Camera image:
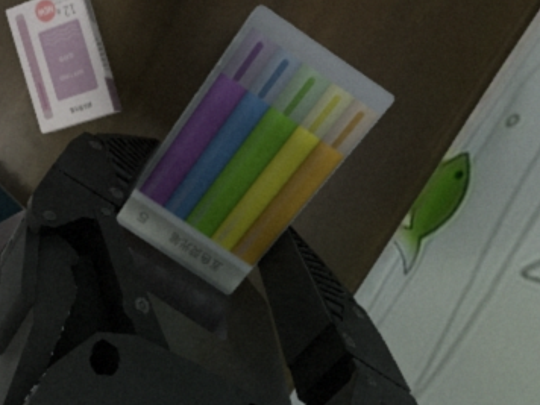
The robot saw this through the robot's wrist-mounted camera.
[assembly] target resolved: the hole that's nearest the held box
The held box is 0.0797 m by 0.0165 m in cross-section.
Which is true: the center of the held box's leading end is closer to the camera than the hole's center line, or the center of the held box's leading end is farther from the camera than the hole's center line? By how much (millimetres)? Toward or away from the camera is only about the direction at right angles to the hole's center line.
22.6 mm farther

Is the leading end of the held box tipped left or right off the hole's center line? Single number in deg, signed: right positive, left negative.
-6

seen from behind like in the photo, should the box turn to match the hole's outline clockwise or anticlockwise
clockwise

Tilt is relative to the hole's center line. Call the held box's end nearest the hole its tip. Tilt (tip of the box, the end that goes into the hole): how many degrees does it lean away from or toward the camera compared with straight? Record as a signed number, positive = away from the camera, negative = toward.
3°

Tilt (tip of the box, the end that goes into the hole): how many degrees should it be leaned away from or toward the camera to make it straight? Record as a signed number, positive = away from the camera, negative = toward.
-3°
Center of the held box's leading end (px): (171, 250)
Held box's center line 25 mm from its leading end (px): (196, 218)
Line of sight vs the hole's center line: 56 degrees
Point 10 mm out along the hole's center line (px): (161, 261)
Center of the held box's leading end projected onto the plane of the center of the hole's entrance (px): (167, 258)
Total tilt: 7 degrees
